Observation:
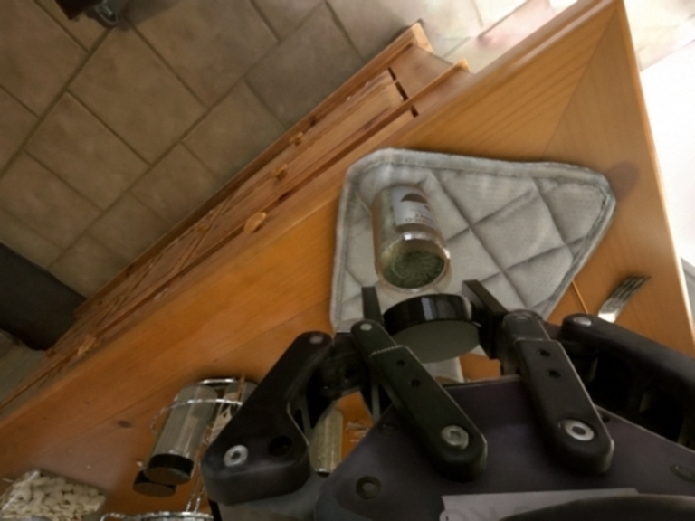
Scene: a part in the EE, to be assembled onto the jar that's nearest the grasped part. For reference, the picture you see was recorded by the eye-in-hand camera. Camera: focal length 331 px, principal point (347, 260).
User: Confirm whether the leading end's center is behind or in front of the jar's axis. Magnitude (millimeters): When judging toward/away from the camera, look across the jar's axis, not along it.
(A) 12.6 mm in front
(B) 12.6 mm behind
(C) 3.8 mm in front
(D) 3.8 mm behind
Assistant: C
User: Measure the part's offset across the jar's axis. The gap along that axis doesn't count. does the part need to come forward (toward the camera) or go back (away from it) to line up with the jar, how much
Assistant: back, 3.8 mm
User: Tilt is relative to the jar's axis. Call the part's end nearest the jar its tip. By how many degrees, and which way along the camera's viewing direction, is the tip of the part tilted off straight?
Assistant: 15° toward the camera
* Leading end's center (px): (426, 319)
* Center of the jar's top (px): (414, 278)
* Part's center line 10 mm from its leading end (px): (431, 339)
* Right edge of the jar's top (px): (452, 271)
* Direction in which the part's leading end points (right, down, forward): [-0.05, -0.77, 0.63]
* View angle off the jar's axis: 41°
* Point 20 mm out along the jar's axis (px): (420, 303)
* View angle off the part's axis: 63°
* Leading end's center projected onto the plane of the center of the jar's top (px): (416, 273)
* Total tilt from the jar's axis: 15°
